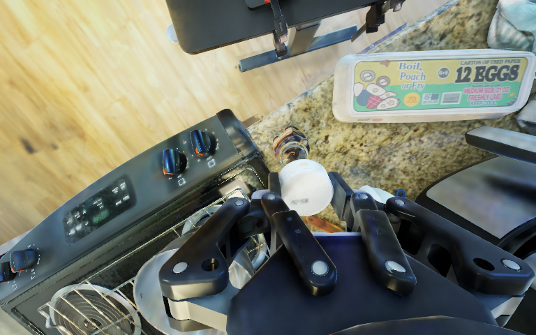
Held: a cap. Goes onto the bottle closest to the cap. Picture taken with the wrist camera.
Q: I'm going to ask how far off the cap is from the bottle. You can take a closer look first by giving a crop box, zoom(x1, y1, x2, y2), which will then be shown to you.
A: zoom(250, 120, 360, 230)
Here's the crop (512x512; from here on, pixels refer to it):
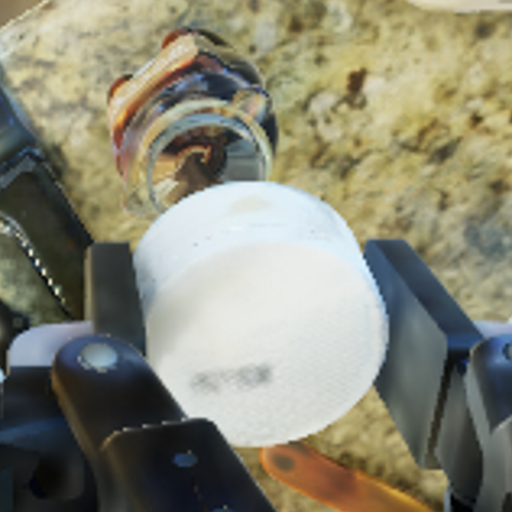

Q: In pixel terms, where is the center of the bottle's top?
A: [208, 180]

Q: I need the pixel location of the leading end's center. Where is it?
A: [243, 287]

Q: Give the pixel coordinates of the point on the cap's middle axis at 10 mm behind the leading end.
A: [252, 318]

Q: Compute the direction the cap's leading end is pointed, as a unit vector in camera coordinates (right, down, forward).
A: [-0.02, -0.46, 0.89]

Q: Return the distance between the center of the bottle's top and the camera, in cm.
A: 28.2 cm

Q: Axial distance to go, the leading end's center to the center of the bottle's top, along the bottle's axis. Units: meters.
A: Hard to tell at this size: probably 0.087 to 0.116 m. A closer look would help.

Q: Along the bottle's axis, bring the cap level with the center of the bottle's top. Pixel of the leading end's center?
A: [194, 148]

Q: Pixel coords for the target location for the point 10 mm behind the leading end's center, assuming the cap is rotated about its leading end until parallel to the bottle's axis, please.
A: [250, 308]

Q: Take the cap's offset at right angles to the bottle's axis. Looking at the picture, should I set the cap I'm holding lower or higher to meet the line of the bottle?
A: lower

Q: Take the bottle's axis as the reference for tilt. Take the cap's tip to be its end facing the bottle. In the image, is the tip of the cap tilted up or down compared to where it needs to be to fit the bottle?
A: up

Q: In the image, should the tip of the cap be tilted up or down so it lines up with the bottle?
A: down
